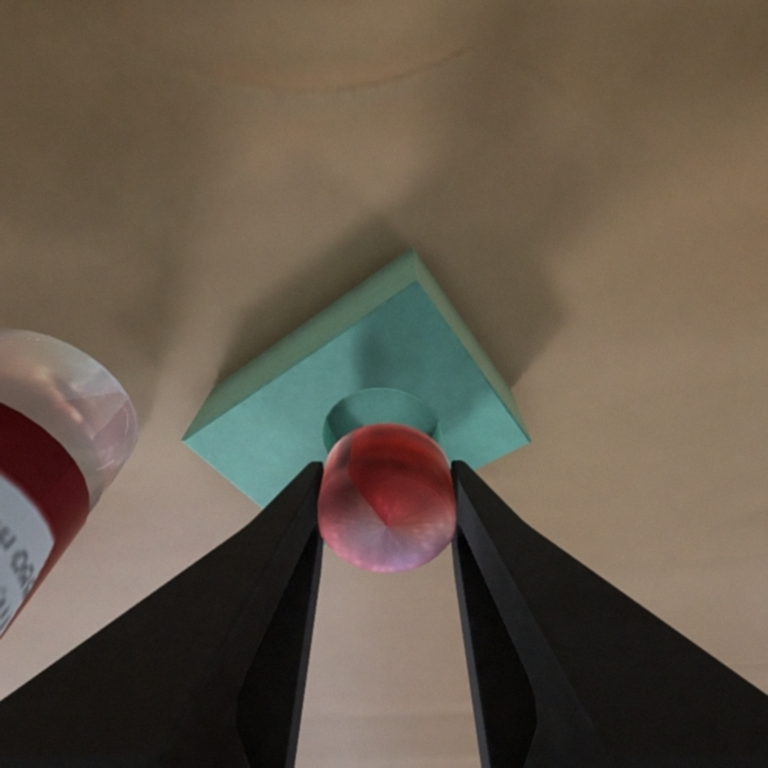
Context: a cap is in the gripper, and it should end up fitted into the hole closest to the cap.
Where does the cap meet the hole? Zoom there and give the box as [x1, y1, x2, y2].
[270, 320, 490, 540]
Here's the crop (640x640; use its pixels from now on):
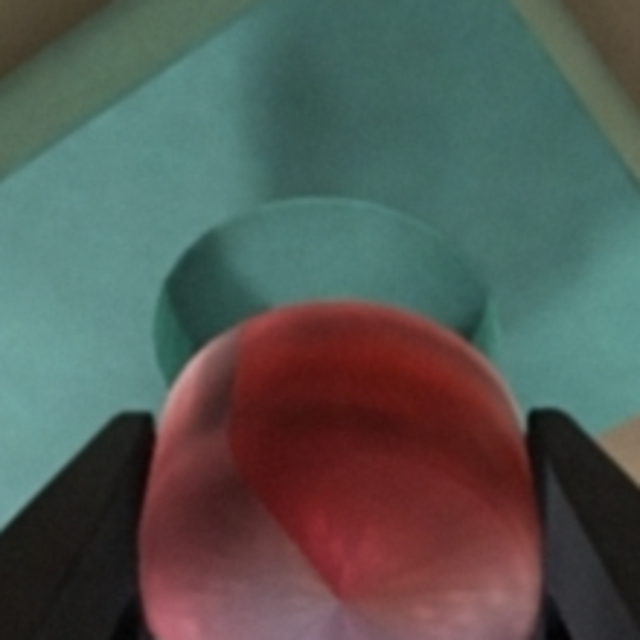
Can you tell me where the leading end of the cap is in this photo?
[342, 457]
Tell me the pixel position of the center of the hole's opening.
[326, 344]
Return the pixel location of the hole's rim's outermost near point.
[328, 195]
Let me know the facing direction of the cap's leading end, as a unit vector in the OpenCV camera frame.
[0.00, -0.47, 0.88]
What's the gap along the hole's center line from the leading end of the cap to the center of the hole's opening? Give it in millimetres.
16 mm
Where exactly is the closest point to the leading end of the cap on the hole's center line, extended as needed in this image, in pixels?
[323, 458]
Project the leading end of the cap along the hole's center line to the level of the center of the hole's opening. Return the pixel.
[343, 343]
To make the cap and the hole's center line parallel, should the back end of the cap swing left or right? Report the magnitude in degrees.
0°
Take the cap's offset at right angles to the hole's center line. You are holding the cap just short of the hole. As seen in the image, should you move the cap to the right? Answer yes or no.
No
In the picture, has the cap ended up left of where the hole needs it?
No
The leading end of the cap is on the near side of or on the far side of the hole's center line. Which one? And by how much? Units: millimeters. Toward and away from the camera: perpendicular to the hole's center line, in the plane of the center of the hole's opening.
0 mm
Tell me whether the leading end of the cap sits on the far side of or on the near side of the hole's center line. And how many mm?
0 mm
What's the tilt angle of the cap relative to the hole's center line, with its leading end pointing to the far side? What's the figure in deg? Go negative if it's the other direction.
4
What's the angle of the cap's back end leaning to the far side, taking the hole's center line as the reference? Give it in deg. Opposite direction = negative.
-4
